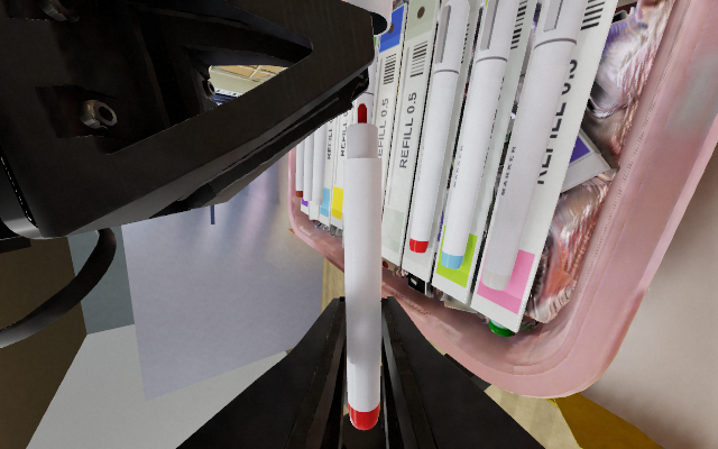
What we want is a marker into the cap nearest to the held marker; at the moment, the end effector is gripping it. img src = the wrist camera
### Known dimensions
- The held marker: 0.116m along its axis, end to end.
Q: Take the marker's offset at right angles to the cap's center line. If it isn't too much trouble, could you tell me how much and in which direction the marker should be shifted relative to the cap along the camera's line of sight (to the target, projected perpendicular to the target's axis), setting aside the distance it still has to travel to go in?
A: 6 mm toward the camera
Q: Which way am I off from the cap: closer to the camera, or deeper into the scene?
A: Deeper into the scene.
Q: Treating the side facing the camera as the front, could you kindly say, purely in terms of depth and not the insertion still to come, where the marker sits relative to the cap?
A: Behind it
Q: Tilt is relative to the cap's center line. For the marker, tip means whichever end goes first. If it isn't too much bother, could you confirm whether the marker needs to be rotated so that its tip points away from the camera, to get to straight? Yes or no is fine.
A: No
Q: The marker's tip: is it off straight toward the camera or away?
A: Away, by 3°.
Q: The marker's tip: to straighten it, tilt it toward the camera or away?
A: Toward, by 3°.
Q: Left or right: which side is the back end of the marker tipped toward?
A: Right
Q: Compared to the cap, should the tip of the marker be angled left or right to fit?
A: Right.
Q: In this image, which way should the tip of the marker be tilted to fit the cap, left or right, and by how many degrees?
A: Right, 5 degrees
